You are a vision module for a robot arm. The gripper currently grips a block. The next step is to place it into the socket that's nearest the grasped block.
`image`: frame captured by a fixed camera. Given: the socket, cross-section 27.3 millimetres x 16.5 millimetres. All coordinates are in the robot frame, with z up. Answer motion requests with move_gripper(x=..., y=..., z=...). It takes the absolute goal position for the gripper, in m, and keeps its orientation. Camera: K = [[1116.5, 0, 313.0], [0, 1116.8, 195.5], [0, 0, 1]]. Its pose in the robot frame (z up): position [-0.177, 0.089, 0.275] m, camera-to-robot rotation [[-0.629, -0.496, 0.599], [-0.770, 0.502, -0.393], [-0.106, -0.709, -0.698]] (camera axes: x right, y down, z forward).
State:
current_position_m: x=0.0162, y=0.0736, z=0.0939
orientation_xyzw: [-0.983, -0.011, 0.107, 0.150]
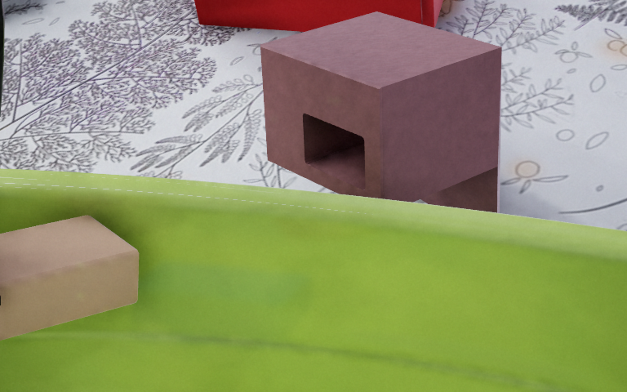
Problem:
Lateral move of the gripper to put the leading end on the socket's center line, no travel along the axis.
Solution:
move_gripper(x=0.0203, y=0.0724, z=0.0982)
